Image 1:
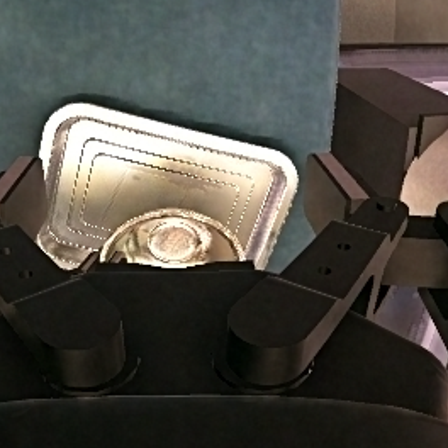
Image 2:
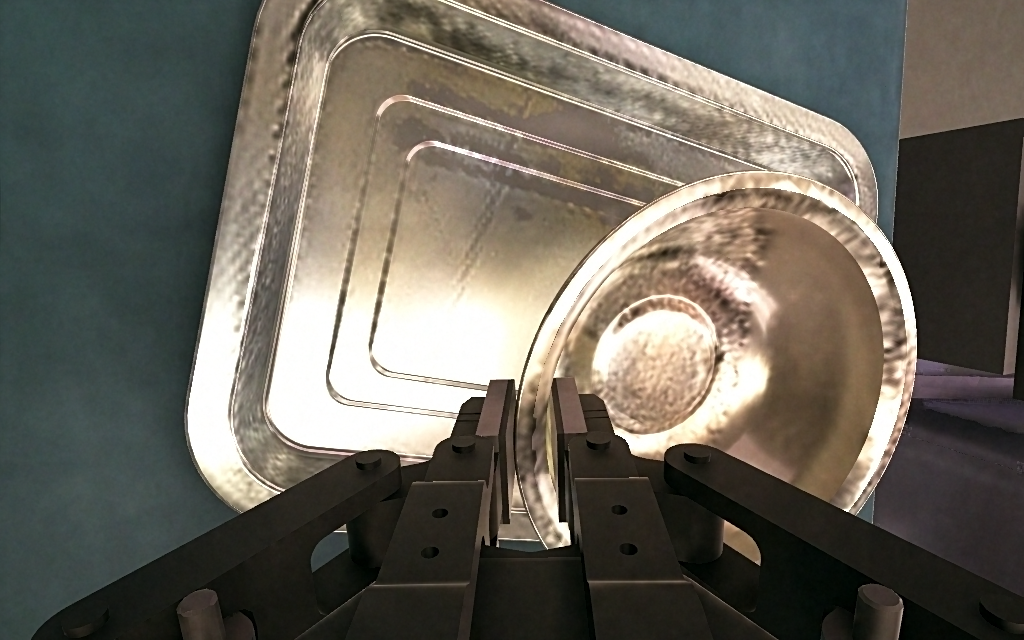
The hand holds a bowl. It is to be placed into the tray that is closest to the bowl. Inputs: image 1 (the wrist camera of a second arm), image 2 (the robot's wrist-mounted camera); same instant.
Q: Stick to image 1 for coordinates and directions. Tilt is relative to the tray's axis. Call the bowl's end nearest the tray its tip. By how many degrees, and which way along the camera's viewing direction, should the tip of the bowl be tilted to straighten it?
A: 5.2° away from the camera
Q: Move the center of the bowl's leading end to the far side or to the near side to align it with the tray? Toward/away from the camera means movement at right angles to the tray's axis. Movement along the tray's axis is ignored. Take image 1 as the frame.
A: near side
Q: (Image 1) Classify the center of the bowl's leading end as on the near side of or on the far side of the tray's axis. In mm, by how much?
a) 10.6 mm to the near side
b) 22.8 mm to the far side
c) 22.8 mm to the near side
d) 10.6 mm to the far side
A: b
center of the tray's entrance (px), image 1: (158, 214)
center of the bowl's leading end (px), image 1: (173, 242)
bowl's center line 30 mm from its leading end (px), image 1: (173, 261)
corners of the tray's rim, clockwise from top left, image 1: (60, 109), (293, 167), (241, 297), (34, 251)
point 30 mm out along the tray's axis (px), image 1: (158, 230)
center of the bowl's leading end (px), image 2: (656, 365)
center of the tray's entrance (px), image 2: (599, 300)
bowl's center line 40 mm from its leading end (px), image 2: (730, 407)
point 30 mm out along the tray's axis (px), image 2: (644, 309)
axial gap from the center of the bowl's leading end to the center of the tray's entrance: 14.4 mm
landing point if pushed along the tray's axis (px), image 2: (634, 357)
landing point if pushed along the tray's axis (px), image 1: (173, 234)
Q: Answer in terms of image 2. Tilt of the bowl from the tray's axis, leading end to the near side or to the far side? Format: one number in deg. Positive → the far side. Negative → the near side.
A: 0.7
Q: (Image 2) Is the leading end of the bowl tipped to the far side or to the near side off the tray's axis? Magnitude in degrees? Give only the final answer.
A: far side, 0.7 deg
